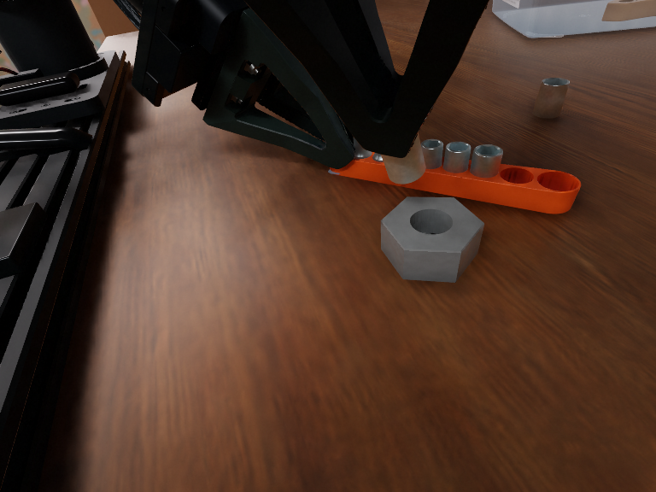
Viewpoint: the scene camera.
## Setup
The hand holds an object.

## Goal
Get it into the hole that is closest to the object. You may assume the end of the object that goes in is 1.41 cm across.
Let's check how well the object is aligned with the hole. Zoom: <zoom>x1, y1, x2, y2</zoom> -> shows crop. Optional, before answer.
<zoom>320, 130, 490, 300</zoom>
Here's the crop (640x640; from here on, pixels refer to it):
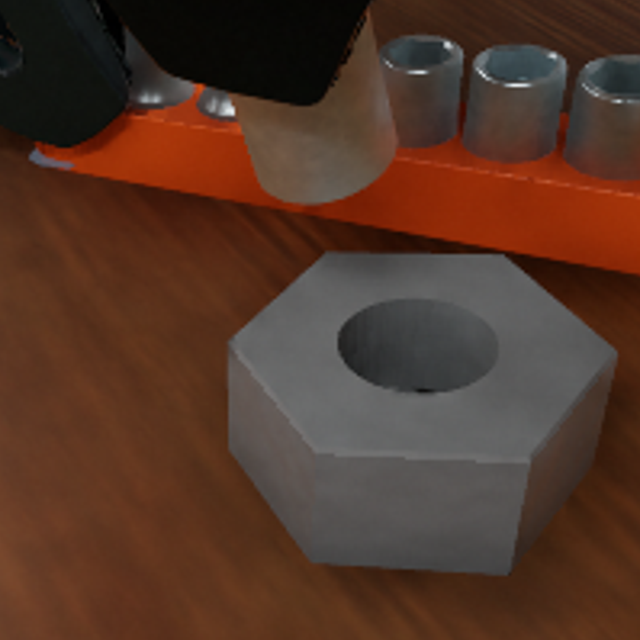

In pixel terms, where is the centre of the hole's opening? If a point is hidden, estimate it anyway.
[417, 343]

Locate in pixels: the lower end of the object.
[326, 158]

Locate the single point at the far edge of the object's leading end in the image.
[328, 113]

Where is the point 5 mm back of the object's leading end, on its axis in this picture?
[316, 119]

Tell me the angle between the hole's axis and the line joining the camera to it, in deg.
52°

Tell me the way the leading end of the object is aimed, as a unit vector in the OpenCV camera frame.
[0.36, 0.60, 0.71]

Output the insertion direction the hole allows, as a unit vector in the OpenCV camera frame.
[0.11, 0.74, 0.66]

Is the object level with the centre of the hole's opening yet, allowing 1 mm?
No

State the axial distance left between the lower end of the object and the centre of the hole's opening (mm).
19 mm

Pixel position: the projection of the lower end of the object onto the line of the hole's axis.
[434, 183]

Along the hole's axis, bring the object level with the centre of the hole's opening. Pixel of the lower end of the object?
[319, 314]

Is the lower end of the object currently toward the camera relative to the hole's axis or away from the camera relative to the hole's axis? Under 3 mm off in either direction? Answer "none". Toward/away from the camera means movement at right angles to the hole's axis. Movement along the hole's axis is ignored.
Away

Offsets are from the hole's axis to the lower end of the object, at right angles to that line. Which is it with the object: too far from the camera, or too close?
Too far from the camera, 4 mm.

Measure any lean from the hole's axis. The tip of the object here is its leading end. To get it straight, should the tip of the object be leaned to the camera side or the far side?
Lean it 11° to the camera side.

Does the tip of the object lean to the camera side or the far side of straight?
It leans to the far side, by 11°.

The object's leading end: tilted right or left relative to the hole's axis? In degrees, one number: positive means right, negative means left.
+12
